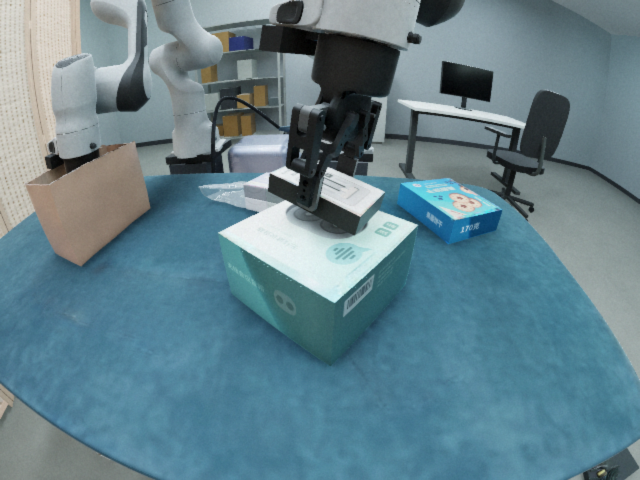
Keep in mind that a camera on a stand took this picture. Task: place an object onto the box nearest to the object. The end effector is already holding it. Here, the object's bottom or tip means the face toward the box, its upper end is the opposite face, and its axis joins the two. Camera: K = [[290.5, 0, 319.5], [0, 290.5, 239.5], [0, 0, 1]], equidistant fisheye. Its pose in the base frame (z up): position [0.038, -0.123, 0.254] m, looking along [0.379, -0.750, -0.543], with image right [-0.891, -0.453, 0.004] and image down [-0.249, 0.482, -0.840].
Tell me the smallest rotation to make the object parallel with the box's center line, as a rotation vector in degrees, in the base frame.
[0, 11, 0]
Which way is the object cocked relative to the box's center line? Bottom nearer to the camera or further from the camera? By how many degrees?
Further, 5 degrees
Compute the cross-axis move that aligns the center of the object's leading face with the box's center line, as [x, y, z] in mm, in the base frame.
[-5.6, 20.2, 0.0]
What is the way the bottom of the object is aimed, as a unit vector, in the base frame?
[0.19, 0.00, -0.98]
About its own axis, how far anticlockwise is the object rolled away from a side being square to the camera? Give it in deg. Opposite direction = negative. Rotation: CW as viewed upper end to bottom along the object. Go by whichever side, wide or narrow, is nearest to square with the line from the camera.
-25
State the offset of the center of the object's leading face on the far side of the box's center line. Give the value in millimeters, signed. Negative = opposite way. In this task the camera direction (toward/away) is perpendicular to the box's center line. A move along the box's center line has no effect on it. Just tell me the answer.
20.7
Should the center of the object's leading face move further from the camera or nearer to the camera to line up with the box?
Nearer
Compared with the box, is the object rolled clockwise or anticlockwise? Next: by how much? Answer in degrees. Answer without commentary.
Anticlockwise, 8 degrees
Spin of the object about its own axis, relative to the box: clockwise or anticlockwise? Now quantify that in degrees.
Anticlockwise, 8 degrees
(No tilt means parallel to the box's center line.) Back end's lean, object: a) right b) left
a
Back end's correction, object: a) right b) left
b
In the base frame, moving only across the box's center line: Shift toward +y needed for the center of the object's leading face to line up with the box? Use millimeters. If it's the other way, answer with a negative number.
20.2
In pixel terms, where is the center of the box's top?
(320, 227)
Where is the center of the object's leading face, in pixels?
(324, 200)
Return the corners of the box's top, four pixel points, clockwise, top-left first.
(216, 232), (312, 187), (419, 224), (335, 304)
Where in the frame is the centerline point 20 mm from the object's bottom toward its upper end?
(328, 184)
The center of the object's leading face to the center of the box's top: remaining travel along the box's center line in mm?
23.7 mm
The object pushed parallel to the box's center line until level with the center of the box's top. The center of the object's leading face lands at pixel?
(324, 218)
